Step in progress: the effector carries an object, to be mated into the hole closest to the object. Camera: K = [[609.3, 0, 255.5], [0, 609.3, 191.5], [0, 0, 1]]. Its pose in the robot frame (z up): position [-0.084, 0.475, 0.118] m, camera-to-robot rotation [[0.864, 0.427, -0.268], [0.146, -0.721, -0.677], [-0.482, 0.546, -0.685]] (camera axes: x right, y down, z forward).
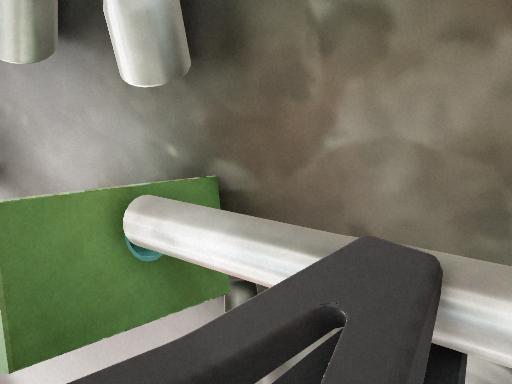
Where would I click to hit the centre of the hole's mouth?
[148, 229]
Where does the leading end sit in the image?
[141, 219]
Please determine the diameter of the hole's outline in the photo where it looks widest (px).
57
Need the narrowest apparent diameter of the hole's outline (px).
42
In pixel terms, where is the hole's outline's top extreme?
[147, 200]
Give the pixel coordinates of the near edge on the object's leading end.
[119, 219]
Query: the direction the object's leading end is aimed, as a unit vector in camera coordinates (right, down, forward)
[-0.70, -0.12, 0.70]
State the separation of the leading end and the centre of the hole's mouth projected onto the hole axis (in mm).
3.7
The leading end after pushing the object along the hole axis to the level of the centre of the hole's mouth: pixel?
[131, 220]
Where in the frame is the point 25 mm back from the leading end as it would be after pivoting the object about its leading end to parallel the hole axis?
[219, 215]
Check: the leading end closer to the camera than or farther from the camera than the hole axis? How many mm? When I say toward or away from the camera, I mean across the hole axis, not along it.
5.5 mm closer
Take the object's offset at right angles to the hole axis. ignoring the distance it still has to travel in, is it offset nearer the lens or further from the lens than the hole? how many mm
nearer the lens, 5.5 mm
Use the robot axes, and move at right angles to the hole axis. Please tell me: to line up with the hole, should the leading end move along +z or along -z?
-z
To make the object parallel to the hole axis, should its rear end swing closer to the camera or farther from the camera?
farther
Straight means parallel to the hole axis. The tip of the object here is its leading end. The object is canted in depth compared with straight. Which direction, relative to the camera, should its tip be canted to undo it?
Toward the camera
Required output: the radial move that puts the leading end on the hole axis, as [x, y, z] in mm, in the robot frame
[2.9, -4.2, -3.3]
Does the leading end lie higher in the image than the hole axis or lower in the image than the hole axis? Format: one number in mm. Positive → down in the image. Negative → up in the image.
-2.4
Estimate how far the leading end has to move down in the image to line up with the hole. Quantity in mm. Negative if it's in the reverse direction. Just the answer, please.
2.4
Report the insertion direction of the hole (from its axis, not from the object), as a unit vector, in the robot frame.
[-0.82, -0.57, 0.00]
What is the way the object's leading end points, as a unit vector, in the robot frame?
[-0.85, -0.49, -0.21]
